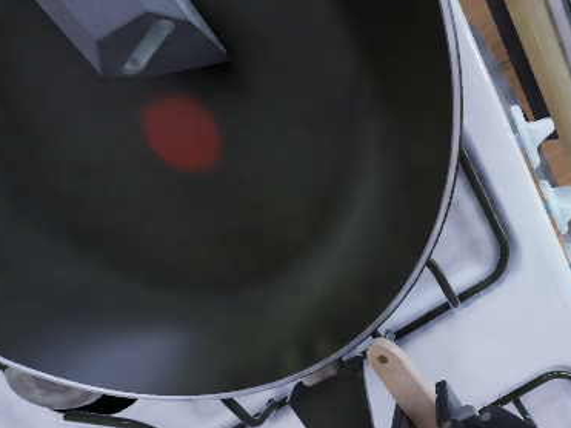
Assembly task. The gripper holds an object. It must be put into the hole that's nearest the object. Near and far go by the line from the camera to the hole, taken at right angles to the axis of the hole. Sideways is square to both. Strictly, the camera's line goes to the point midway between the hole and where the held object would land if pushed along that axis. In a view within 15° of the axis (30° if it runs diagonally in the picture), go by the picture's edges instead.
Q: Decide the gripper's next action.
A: Swing the object's tail end 2° right and 3° away from the camera, pivoting on its leading end. Turn it 5° clockwise, as seen from its tail end. Shift the object 3.2 mm right. Then guide it straight in.
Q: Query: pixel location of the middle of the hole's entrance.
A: (147, 48)
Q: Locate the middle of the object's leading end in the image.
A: (374, 341)
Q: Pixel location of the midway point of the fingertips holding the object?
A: (428, 402)
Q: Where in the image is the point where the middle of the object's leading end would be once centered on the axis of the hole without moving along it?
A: (379, 337)
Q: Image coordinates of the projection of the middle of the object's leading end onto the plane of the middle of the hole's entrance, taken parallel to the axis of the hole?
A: (138, 53)
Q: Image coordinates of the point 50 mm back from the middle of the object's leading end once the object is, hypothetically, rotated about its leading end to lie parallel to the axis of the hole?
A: (425, 404)
